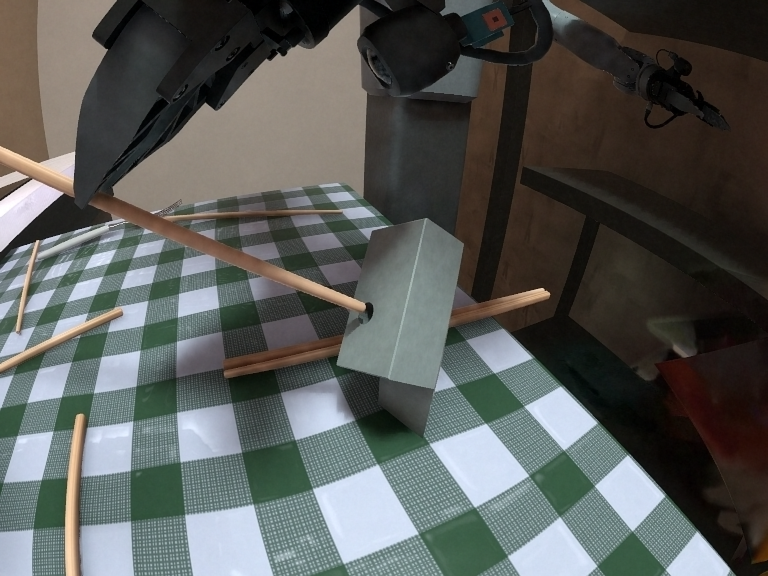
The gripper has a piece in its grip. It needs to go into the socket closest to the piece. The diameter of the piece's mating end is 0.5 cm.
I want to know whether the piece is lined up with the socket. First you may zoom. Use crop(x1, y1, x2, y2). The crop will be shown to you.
crop(310, 250, 410, 350)
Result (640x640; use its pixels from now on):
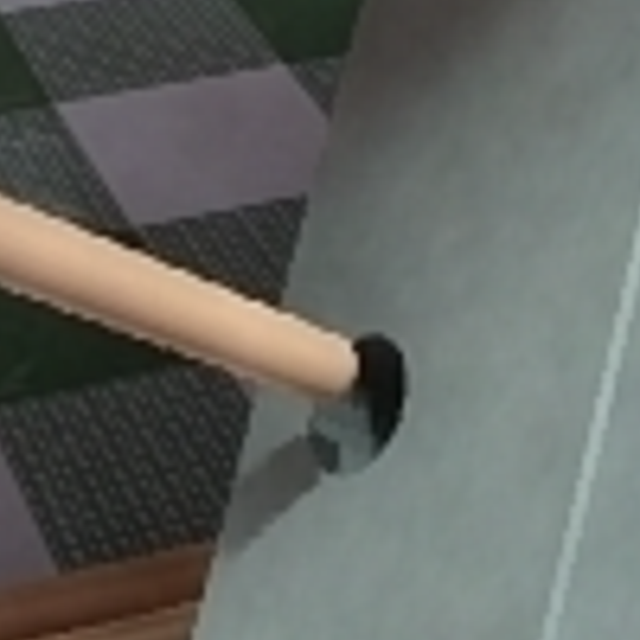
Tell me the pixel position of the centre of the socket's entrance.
x=357, y=405
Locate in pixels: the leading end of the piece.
x=348, y=377
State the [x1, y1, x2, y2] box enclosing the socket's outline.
[310, 334, 406, 477]
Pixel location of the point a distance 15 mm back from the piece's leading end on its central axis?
x=134, y=293
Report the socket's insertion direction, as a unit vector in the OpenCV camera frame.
[0.73, 0.33, 0.60]
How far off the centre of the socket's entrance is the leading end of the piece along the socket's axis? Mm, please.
2.5 mm
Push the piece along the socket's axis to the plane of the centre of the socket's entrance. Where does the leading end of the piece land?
x=377, y=388
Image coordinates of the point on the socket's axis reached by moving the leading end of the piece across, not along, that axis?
x=328, y=394
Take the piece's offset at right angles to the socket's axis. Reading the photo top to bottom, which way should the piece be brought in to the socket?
Toward the bottom
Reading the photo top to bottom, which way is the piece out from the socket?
Toward the top
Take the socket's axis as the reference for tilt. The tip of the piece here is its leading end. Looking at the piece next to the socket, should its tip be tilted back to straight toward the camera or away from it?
Its tip should be tilted back away from the camera.
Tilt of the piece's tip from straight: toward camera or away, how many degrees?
Toward, 15°
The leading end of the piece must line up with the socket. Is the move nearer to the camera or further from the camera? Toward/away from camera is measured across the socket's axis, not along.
further
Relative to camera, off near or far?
Near
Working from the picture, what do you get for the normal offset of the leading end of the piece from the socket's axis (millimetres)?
2.0
